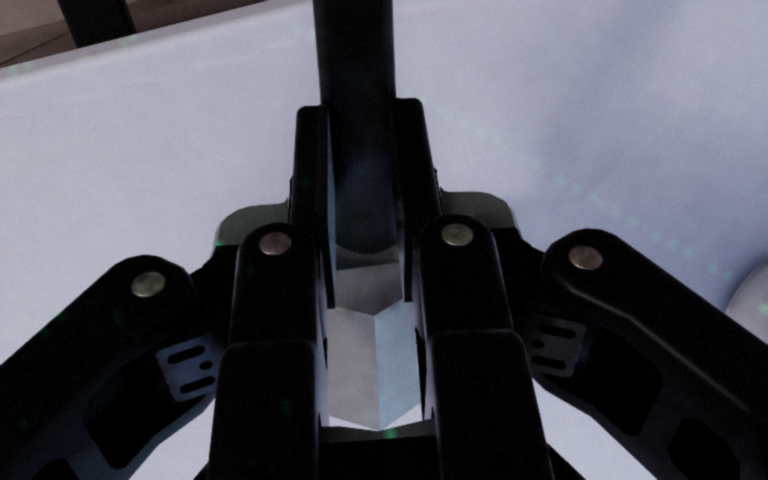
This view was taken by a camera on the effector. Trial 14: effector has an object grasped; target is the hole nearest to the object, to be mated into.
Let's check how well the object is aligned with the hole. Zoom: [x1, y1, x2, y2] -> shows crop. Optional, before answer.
[210, 0, 540, 330]
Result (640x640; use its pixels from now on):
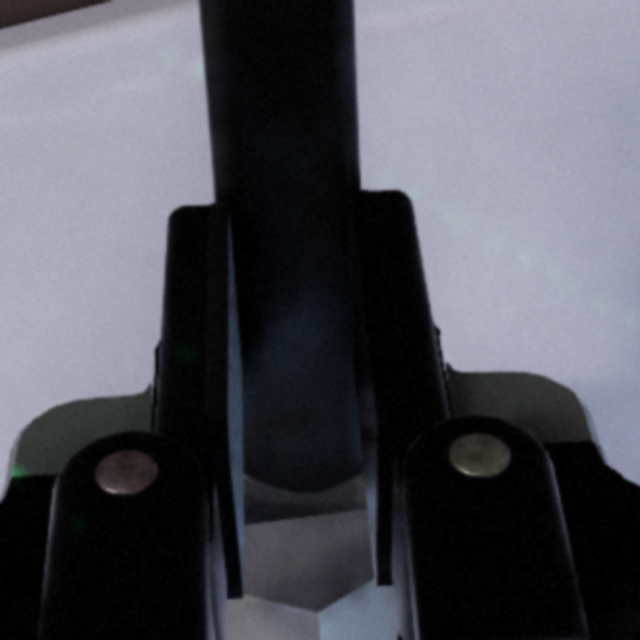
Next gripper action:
Twist the object 11.2° counterclockwise, as seen from its rear end. Then push it straight in.
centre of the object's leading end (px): [304, 489]
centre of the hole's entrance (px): [292, 495]
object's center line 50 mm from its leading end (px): [284, 102]
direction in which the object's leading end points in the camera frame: [0.02, 0.78, 0.63]
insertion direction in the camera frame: [0.03, 0.78, 0.63]
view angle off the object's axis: 49.9°
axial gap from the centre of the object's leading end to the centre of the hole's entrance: 2.2 mm
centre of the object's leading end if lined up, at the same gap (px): [291, 481]
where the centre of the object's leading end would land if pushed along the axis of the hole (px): [305, 503]
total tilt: 0.5°
